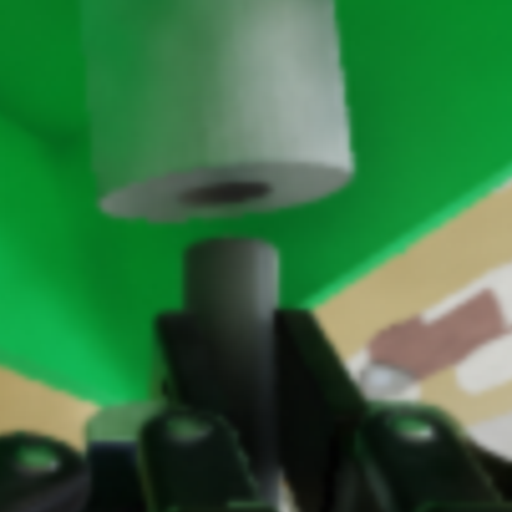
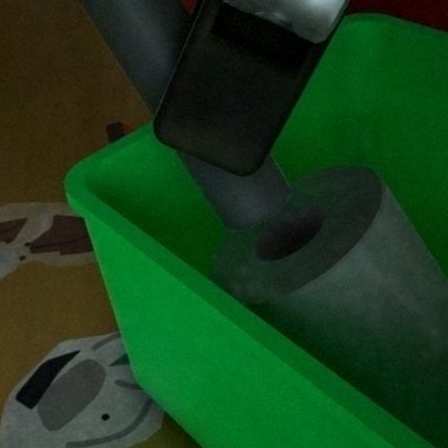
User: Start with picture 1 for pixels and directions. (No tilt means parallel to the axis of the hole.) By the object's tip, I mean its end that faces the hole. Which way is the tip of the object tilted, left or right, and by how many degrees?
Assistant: Right, 5 degrees
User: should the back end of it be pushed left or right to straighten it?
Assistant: right
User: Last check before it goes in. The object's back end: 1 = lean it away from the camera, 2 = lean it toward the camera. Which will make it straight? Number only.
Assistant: 1
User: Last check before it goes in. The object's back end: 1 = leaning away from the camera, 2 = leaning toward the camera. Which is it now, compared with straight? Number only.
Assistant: 2
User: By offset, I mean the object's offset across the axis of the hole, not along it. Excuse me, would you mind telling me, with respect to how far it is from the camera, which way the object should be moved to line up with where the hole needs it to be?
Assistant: Nearer the camera
